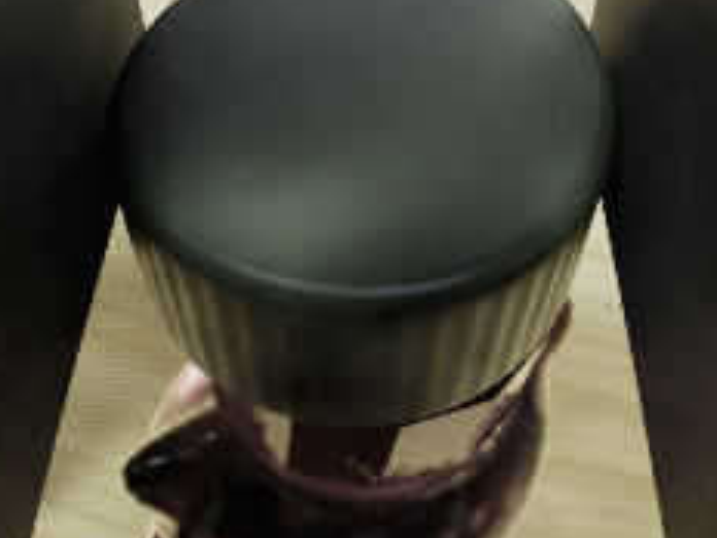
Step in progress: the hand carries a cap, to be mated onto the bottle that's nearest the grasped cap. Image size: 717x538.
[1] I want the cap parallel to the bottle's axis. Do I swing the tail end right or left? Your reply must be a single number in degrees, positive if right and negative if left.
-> 7
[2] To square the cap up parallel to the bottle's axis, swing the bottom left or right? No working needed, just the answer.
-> Left
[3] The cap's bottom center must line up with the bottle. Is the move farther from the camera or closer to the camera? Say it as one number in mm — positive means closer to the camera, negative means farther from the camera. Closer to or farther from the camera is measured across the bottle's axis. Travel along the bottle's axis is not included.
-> 0
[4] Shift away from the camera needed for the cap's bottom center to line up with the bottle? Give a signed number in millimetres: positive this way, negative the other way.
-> 0
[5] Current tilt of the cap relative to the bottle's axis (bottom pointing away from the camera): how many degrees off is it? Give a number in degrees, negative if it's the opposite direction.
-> 5
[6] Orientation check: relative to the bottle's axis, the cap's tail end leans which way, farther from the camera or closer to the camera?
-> Closer
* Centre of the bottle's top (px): (378, 256)
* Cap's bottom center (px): (361, 222)
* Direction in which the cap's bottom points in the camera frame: [-0.01, 0.66, 0.75]
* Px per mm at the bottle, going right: 10.9
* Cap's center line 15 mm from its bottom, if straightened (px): (384, 111)
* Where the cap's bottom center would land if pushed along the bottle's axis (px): (354, 255)
